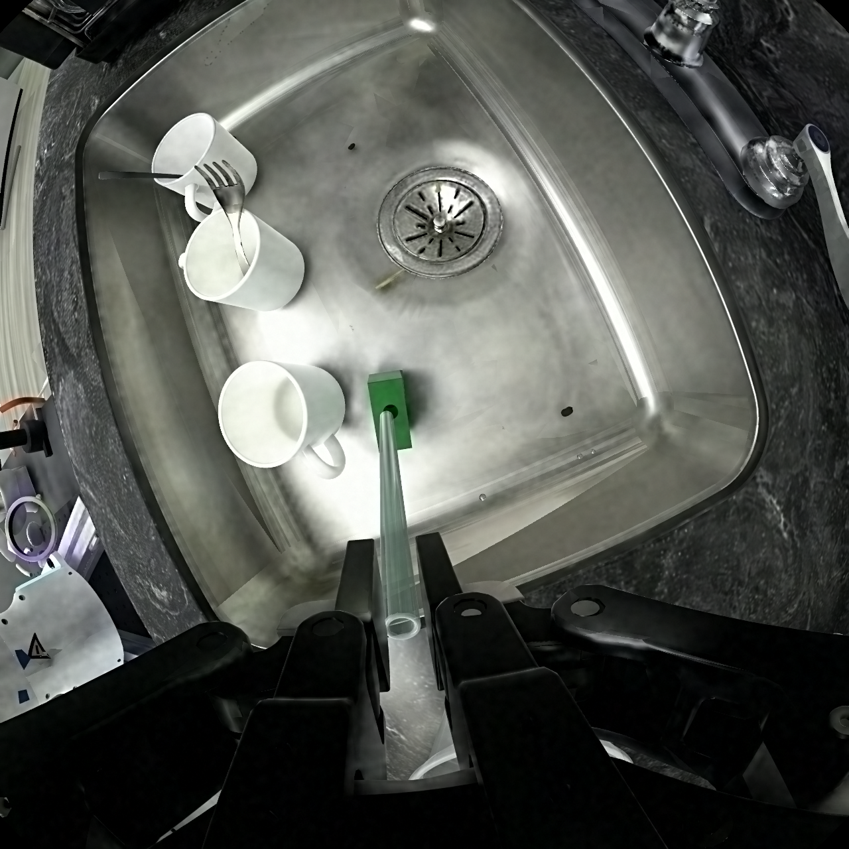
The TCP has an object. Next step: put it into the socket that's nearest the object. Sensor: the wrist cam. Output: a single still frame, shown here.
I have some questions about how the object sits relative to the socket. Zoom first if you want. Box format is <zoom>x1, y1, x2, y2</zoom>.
<zoom>340, 350, 440, 450</zoom>
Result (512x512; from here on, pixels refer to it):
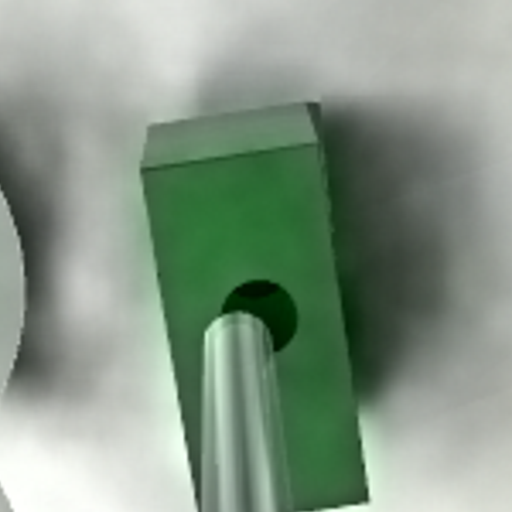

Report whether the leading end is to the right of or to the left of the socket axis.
left

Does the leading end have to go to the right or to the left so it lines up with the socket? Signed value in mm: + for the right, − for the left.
+3.2

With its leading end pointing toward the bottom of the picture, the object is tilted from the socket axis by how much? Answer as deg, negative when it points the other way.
0

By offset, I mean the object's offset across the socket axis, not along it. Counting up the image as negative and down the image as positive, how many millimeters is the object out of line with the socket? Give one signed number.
+3.0 mm

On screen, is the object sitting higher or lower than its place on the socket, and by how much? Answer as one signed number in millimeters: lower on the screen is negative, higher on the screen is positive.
-3.0 mm
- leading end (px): (237, 345)
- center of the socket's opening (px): (259, 318)
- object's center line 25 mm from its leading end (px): (240, 394)
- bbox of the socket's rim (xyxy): [220, 280, 298, 356]
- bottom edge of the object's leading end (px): (238, 379)
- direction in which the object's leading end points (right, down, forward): [-0.11, -0.27, 0.96]

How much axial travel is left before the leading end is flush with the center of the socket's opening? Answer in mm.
Unclear when looking along the axis: about 0 to 15 mm. A look from the side would settle it.
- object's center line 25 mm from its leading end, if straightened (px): (240, 394)
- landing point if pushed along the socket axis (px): (237, 339)
